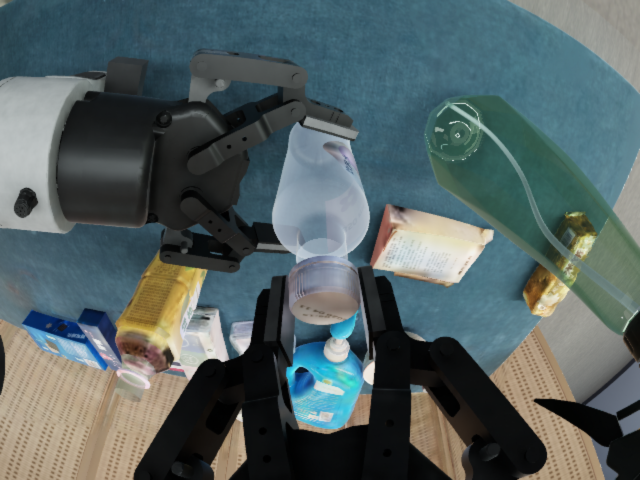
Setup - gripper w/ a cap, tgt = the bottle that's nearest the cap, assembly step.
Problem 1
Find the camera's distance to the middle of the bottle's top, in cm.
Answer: 14.6 cm

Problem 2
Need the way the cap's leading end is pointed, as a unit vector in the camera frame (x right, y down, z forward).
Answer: [-0.05, -0.73, 0.68]

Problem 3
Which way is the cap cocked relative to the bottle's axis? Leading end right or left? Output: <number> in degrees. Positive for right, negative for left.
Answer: -1

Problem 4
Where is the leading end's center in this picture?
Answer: (323, 277)

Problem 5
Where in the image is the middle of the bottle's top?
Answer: (321, 259)

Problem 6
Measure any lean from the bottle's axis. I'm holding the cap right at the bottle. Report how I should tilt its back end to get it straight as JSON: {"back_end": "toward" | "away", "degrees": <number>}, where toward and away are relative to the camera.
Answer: {"back_end": "toward", "degrees": 11}

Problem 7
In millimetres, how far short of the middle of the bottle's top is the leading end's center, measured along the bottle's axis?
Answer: 7.7 mm

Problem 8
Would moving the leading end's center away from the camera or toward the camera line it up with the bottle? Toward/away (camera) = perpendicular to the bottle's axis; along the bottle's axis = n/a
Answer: toward

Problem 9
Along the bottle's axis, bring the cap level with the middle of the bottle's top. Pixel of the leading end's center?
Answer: (322, 266)

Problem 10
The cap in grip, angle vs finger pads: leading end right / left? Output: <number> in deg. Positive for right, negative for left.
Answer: 0
